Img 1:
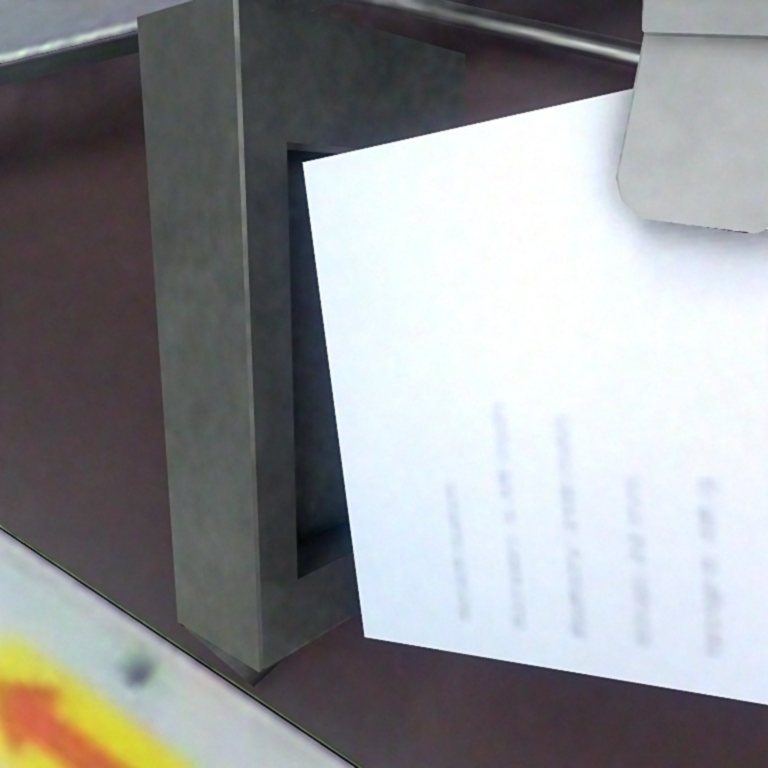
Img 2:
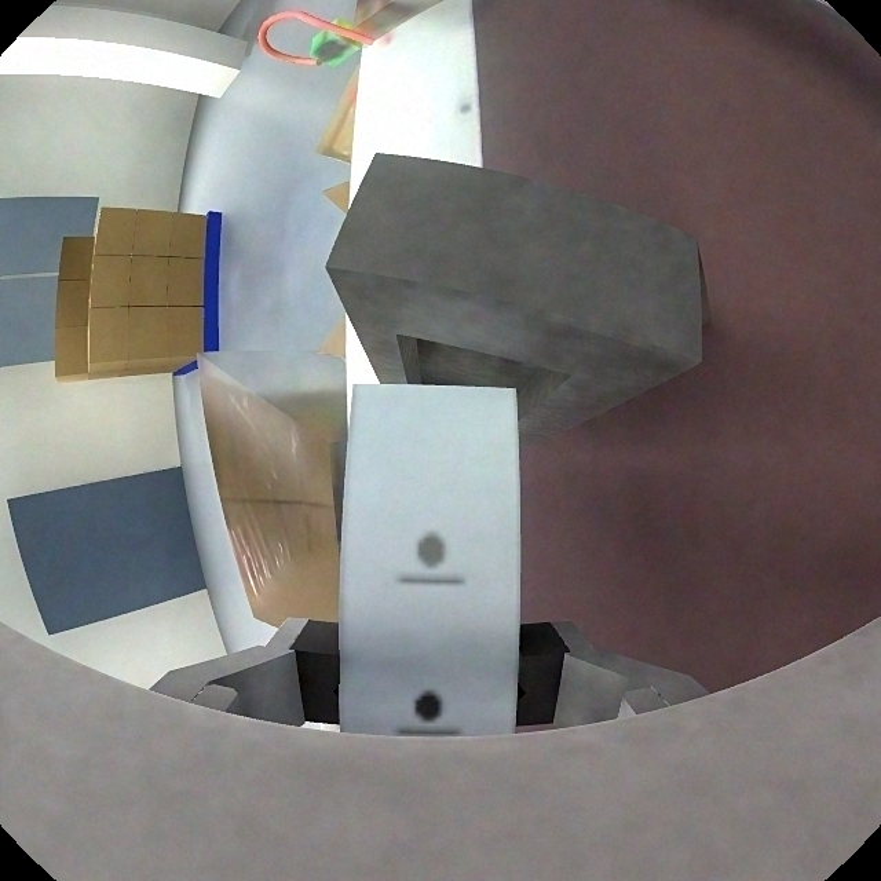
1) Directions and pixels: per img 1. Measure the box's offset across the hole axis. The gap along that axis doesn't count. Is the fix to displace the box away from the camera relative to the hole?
Yes
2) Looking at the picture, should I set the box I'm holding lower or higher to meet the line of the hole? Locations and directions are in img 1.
higher
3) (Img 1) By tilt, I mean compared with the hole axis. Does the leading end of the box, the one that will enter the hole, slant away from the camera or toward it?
toward
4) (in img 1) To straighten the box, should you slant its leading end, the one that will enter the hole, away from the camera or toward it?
away
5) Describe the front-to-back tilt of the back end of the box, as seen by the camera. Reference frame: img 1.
Leaning away from the camera
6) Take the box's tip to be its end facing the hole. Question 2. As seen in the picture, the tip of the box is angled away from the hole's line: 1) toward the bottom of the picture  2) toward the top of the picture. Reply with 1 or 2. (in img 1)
1
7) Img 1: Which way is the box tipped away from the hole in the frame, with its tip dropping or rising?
dropping
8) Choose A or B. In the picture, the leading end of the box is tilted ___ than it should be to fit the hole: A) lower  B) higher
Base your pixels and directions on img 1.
A
